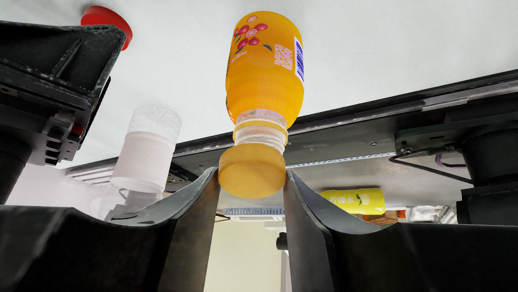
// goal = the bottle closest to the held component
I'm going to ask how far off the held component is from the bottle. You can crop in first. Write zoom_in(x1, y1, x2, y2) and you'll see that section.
zoom_in(190, 90, 320, 220)
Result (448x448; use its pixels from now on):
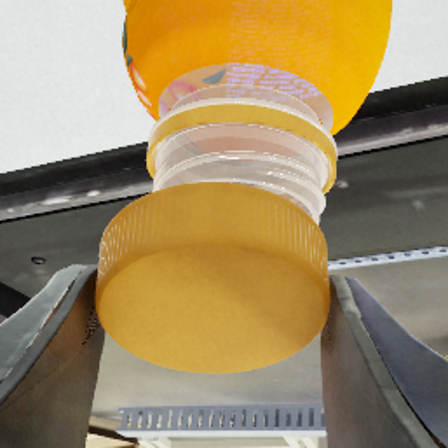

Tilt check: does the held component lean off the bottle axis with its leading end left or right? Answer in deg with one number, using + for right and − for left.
-4

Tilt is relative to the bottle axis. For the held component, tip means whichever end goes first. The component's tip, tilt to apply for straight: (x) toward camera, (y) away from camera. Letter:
x

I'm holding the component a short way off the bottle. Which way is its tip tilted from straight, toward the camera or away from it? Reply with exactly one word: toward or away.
away

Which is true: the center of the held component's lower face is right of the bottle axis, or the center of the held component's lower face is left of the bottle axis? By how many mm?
Left, 3.7 mm

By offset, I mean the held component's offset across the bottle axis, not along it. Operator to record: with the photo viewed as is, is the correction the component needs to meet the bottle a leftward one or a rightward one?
Rightward

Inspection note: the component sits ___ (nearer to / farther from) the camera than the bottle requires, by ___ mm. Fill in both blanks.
Nearer to, 17.1 mm

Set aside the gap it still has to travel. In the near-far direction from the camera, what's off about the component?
It's too near the camera.

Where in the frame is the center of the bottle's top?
[237, 218]

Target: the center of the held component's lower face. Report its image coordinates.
[213, 259]

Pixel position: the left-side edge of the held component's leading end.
[99, 254]

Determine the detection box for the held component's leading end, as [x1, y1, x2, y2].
[99, 181, 327, 322]

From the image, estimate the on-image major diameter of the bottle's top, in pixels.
165 px

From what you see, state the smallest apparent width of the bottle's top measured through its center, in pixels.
71 px

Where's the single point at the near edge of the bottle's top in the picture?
[241, 179]

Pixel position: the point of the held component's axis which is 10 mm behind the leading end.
[213, 306]

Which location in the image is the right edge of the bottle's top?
[319, 226]

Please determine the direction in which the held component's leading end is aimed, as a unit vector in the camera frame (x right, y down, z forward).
[-0.01, -0.74, 0.68]

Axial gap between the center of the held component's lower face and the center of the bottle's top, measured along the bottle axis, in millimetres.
16.3 mm

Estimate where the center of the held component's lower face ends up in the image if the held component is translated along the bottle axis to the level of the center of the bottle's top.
[221, 177]
